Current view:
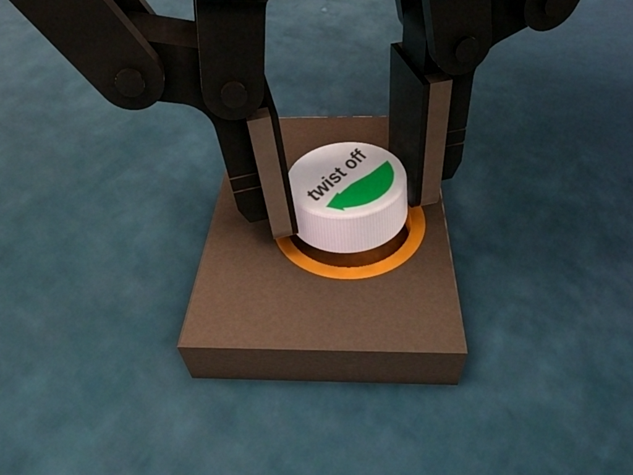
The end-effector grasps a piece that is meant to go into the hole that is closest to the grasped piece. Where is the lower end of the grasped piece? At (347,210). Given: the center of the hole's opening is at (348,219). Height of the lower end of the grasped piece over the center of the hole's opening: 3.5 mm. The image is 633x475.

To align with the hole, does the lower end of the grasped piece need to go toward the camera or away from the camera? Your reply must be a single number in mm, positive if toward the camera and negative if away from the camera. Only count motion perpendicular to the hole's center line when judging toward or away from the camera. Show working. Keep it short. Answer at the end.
Bottom at (347,210), hole at (348,219)
Gap along the axis ≈ 3.5 mm
Pushed straight in, it lands at (347,219)
Its miss has a component of 0.0 px toward the camera
Scale that way ≈ 2.48 px/mm
Offset = 0.0 / 2.48 = 0.0 mm
Final answer: 0.0
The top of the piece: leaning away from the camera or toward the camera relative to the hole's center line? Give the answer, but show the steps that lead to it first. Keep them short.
If it were straight, the piece would be seen about 46° from end-on
It's seen about 48° from end-on
Its top leans 48 - 46 = 2° away from the camera, so its bottom points toward the camera
Final answer: away
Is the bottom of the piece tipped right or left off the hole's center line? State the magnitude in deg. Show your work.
Bottom at (347,210)
10 mm back along its center line: (345,182)
If it were straight, that would be at (347,183)
The difference has a component of 1.5 px left
At about 3.75 px/mm, that's 1.5 / 3.75 = 0.4 mm
Its top leans asin(0.4 / 10) = 2° that way, so its bottom points right
Final answer: right, 2°
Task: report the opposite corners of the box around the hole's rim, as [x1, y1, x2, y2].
[286, 178, 411, 267]
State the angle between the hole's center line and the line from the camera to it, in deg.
45°
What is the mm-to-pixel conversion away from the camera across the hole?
2.5
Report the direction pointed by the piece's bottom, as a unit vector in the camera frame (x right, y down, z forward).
[0.09, 0.71, 0.70]
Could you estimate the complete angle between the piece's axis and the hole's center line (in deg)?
3°
